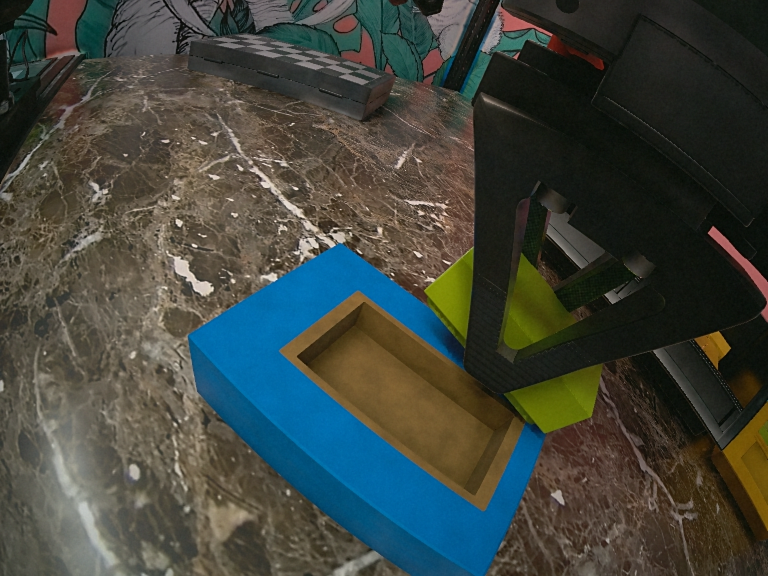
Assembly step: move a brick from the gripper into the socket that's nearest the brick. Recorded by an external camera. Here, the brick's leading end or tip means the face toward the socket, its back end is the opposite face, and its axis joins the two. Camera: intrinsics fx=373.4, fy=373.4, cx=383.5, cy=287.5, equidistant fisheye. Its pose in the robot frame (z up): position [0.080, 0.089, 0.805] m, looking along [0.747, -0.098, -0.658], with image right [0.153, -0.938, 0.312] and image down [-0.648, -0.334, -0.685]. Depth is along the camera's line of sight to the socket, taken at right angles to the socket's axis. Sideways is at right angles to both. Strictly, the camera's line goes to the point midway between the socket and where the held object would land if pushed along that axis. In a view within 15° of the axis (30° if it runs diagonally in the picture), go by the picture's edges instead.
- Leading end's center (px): (494, 346)
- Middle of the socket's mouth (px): (414, 390)
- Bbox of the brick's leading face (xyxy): [423, 268, 550, 428]
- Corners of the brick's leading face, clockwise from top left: (423, 301), (457, 268), (550, 381), (531, 428)
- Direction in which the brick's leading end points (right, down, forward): [-0.50, 0.50, 0.71]
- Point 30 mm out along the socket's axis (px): (456, 334)
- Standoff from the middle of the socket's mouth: 10 mm
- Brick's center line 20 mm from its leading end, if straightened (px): (525, 309)
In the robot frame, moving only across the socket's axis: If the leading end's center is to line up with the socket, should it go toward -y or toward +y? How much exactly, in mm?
+y, 25 mm
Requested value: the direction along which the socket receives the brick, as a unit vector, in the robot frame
[0.00, 0.00, -1.00]
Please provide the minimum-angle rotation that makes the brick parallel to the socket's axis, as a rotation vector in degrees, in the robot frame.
[-14, 7, 0]
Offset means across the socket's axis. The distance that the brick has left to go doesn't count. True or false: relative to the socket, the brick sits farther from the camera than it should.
True
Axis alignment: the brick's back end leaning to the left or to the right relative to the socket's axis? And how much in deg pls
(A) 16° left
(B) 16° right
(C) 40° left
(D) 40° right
B
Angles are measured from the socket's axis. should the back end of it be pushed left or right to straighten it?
left
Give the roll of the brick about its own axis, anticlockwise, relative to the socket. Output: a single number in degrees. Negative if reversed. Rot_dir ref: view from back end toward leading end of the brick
-2
